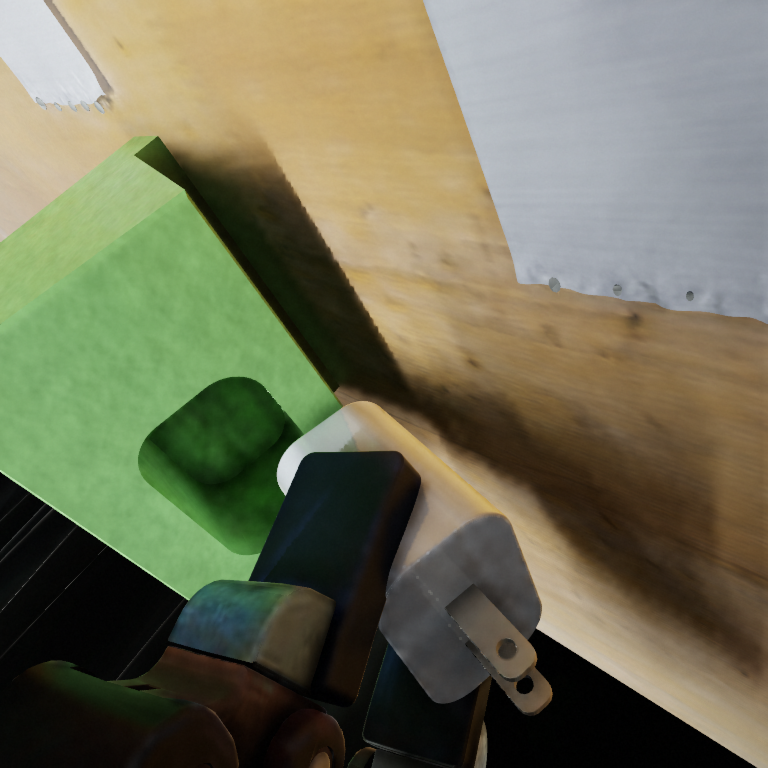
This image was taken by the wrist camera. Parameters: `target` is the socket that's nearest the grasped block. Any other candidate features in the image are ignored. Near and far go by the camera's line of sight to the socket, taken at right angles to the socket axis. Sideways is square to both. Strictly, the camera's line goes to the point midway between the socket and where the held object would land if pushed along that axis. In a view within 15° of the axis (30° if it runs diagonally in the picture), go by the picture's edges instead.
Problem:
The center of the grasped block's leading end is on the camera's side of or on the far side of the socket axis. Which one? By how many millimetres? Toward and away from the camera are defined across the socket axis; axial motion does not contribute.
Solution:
Far side, 19.4 mm

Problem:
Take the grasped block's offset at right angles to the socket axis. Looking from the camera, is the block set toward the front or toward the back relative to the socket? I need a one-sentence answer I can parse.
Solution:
It is set toward the back.

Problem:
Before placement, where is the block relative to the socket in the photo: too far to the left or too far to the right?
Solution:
It's too far to the right.

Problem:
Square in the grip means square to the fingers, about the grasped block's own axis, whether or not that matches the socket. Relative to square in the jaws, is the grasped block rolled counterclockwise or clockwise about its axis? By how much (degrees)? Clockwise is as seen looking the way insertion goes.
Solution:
Clockwise, 9°

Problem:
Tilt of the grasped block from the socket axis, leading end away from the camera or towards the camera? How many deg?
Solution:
Away, 1°

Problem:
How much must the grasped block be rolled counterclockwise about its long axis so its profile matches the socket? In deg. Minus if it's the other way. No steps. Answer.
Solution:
6

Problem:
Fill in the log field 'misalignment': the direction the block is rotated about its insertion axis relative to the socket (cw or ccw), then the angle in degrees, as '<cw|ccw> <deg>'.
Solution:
cw 6

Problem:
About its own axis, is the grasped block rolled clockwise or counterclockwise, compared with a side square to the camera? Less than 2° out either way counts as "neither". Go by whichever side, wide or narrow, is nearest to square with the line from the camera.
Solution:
Clockwise

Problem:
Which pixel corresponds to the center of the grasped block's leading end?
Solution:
[356, 486]

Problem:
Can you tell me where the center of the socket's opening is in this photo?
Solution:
[246, 472]

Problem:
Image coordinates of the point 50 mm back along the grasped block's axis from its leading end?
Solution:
[502, 652]

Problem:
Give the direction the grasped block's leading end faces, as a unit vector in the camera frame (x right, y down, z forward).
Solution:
[-0.50, -0.40, 0.76]

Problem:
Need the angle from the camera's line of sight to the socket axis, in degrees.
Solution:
39°

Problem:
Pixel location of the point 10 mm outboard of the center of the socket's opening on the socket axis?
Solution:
[264, 500]

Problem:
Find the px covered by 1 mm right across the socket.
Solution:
5.1

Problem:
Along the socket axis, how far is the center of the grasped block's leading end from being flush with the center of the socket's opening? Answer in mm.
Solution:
3.3 mm

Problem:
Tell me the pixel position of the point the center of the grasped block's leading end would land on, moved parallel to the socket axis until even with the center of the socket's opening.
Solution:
[349, 479]
